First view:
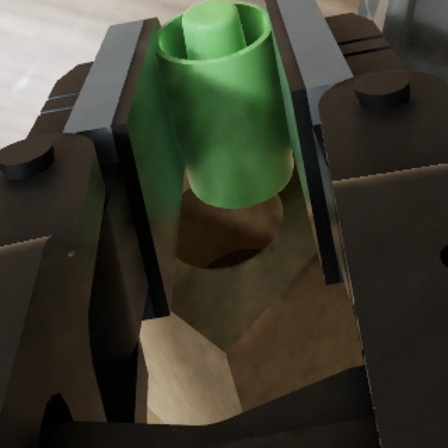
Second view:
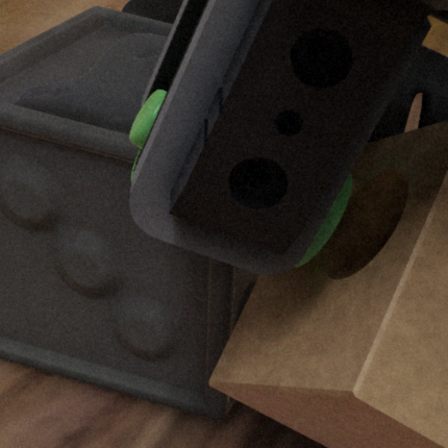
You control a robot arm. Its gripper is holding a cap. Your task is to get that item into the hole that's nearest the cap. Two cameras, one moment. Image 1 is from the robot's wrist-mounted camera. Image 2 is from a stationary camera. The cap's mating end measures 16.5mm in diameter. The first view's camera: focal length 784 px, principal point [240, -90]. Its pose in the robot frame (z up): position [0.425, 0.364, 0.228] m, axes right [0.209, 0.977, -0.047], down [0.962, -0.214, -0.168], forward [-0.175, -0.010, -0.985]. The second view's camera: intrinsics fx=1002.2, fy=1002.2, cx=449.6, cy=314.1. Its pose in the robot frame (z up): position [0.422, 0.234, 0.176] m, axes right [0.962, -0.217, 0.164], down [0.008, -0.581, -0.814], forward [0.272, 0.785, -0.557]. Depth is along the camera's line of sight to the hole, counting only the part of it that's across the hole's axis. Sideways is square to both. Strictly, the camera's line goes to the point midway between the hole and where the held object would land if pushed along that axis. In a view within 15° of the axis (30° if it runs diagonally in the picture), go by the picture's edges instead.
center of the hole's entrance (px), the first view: [223, 218]
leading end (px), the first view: [241, 171]
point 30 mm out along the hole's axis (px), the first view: [177, 48]
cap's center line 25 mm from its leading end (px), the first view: [211, 23]
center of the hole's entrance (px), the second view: [364, 223]
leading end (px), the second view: [319, 217]
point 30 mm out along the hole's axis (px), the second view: [177, 94]
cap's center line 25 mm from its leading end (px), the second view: [157, 122]
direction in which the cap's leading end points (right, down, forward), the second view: [0.76, 0.44, 0.48]
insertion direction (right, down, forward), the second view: [0.70, 0.47, 0.53]
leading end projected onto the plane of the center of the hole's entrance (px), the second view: [340, 231]
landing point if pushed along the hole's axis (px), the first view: [246, 190]
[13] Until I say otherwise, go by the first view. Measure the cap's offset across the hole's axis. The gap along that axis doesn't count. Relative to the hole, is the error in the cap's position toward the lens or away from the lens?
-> Away from the lens
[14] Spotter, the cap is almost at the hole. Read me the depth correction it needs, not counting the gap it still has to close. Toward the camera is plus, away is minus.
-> +4 mm
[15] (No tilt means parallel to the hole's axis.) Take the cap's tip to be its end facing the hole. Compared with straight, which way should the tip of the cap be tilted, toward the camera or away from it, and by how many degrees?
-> Away from the camera, 4.0°
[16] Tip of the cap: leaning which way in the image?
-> Left
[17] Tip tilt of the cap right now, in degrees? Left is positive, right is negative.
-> +2.1°
